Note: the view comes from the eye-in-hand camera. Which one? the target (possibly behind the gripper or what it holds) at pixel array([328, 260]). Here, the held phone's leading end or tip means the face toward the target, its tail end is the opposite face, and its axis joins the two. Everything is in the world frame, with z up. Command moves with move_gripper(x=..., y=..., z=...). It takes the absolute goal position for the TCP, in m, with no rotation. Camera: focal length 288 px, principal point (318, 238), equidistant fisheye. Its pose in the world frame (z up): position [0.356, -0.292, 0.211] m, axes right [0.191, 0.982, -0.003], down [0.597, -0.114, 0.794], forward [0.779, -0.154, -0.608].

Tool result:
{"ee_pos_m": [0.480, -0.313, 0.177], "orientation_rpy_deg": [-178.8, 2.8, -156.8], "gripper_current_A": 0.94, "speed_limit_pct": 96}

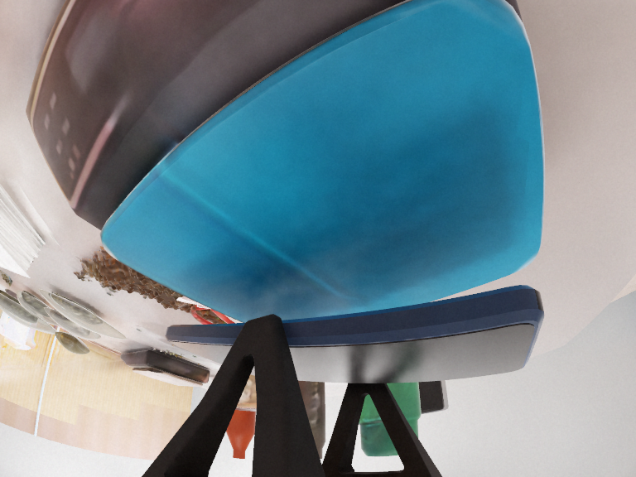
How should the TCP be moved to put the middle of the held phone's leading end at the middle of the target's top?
move_gripper(x=0.453, y=-0.307, z=0.148)
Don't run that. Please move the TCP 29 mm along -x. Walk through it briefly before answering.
Now at [0.480, -0.313, 0.177]
Move by [-0.029, 0.000, 0.000]
x: 0.480 - 0.029 = 0.451
y: -0.313 + 0.000 = -0.313
z: 0.177 + 0.000 = 0.177
Answer: move_gripper(x=0.451, y=-0.313, z=0.177)
